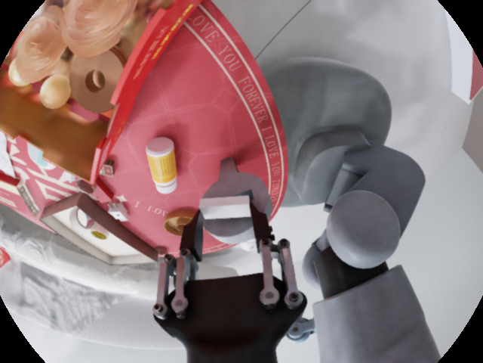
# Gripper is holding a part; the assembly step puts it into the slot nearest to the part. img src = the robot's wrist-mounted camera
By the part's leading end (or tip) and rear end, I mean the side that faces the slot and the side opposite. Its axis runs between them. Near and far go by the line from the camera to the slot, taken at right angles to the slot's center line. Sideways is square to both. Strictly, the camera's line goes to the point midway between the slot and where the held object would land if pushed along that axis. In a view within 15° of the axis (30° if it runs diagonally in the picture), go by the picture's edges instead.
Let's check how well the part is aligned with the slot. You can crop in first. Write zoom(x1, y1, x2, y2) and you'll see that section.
zoom(170, 190, 270, 290)
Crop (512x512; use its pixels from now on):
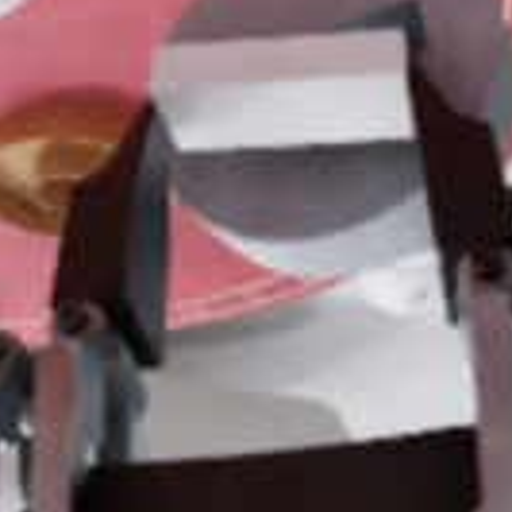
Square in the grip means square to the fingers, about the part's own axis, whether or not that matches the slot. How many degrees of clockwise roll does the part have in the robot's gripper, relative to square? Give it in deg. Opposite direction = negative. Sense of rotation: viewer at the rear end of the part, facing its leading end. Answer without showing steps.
7
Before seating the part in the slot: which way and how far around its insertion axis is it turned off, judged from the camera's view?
clockwise 7°
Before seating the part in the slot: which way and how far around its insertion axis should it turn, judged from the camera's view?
counterclockwise 7°
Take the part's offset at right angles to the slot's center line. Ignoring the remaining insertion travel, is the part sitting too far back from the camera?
No.
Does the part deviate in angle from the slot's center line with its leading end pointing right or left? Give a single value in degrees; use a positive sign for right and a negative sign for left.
-14
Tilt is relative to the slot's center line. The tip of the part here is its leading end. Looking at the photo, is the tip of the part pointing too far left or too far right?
It's pointing too far left.
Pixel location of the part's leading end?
(295, 124)
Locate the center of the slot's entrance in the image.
(311, 59)
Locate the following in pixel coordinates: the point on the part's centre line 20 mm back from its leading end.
(277, 65)
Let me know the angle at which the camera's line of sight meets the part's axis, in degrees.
36°
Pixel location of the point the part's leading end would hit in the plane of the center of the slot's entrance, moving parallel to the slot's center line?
(308, 138)
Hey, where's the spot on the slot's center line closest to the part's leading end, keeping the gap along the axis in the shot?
(299, 44)
